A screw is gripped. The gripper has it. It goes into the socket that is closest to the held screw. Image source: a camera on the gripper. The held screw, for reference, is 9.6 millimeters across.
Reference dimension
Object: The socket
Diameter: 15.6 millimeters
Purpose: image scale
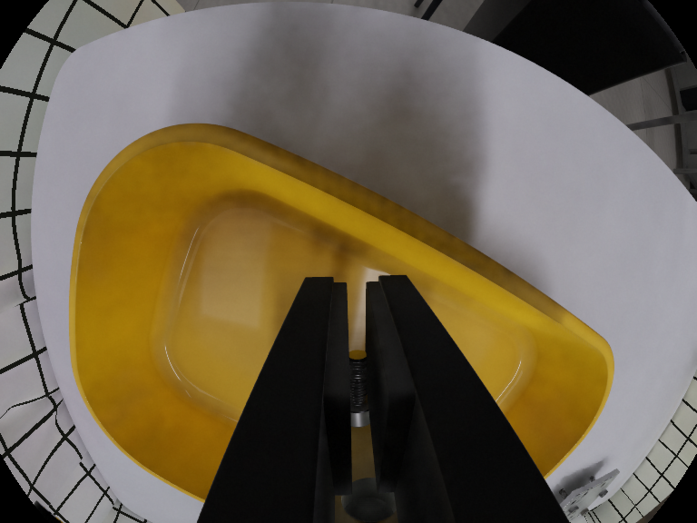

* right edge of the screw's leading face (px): (374,417)
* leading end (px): (357,416)
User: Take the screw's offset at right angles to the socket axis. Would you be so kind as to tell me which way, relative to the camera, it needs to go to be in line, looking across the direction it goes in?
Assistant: Toward the camera
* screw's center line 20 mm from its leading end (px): (357,357)
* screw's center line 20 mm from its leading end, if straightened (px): (359,357)
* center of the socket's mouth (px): (370,498)
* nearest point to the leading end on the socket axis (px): (374,464)
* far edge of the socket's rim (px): (371,477)
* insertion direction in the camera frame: [-0.01, 0.98, 0.19]
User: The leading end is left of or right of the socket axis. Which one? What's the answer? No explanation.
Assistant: left
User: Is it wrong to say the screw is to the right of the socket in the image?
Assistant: Yes
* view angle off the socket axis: 30°
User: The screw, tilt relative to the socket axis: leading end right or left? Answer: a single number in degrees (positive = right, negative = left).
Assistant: 1
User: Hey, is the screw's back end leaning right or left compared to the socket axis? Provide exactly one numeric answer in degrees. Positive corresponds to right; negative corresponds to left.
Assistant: -1
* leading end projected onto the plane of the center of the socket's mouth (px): (356,454)
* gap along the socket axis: 18 mm
